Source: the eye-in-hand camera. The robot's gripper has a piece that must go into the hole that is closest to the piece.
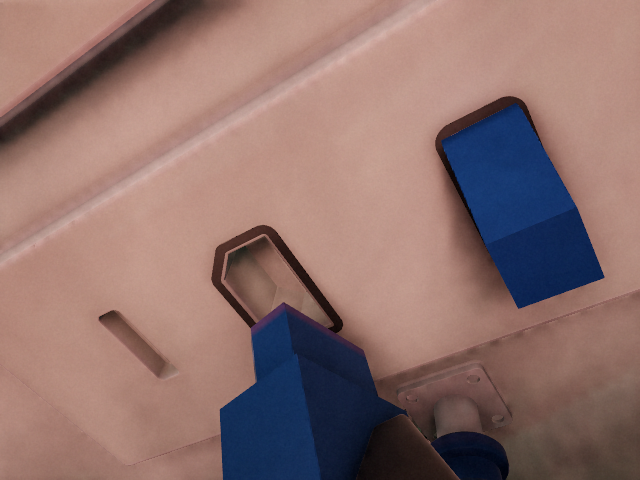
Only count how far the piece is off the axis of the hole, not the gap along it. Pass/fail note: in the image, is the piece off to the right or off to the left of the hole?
Off to the right
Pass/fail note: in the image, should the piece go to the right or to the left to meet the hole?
To the left
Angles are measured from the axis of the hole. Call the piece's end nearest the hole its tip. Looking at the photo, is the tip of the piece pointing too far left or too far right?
It's pointing too far left.
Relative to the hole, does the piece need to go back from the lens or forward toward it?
Back from the lens, 1 mm.
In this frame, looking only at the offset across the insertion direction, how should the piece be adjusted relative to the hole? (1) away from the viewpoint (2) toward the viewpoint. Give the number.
1
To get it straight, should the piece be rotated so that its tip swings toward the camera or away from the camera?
Away from the camera
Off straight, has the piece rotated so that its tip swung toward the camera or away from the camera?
Toward the camera
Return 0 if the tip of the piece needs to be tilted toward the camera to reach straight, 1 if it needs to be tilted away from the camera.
1
